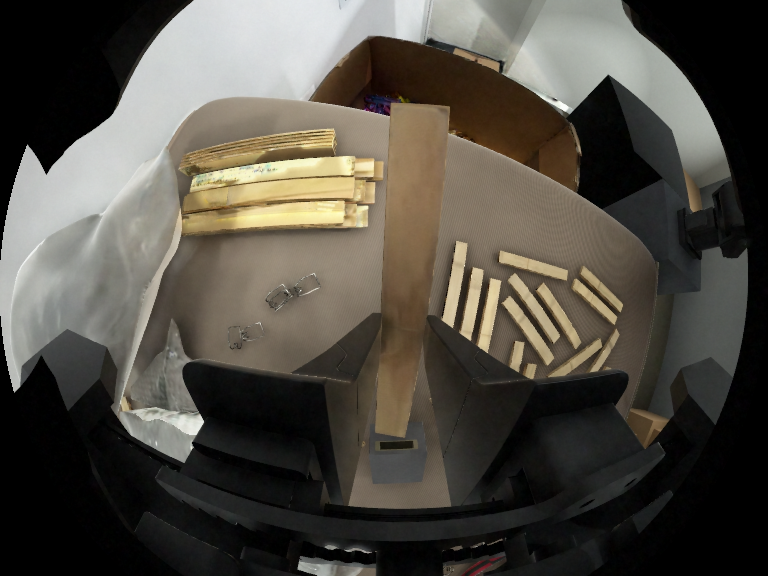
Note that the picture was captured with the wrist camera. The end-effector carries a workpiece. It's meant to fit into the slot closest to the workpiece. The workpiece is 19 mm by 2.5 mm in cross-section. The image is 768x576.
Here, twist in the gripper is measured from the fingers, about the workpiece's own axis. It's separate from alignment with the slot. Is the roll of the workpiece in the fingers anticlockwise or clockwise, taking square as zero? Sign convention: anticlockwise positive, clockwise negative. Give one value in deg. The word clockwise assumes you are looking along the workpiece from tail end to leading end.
-9
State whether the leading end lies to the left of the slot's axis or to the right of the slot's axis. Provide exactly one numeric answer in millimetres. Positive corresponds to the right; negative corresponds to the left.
-4.1
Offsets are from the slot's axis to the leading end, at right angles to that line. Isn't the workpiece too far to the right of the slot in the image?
No
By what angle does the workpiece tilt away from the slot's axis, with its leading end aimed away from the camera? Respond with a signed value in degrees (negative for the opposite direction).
5
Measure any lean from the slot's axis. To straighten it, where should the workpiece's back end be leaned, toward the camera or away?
It should be leaned away from the camera.
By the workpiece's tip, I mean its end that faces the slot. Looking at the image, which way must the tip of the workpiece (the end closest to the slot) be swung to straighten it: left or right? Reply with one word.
right
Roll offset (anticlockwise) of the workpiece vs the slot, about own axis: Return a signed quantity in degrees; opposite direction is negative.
-12
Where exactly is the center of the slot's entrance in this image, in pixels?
(396, 445)
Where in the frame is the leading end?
(390, 433)
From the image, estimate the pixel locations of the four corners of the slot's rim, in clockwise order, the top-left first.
(379, 442), (413, 440), (413, 448), (379, 449)
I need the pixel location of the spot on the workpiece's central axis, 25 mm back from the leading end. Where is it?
(393, 411)
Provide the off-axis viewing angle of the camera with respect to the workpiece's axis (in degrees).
31°
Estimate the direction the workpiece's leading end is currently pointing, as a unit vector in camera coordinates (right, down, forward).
[-0.05, 0.88, 0.46]
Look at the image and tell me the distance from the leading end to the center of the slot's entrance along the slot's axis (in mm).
16.9 mm
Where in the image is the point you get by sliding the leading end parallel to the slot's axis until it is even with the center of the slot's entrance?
(390, 447)
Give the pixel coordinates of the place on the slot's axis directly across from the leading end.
(396, 431)
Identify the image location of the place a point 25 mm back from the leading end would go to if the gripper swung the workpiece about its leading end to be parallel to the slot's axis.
(389, 408)
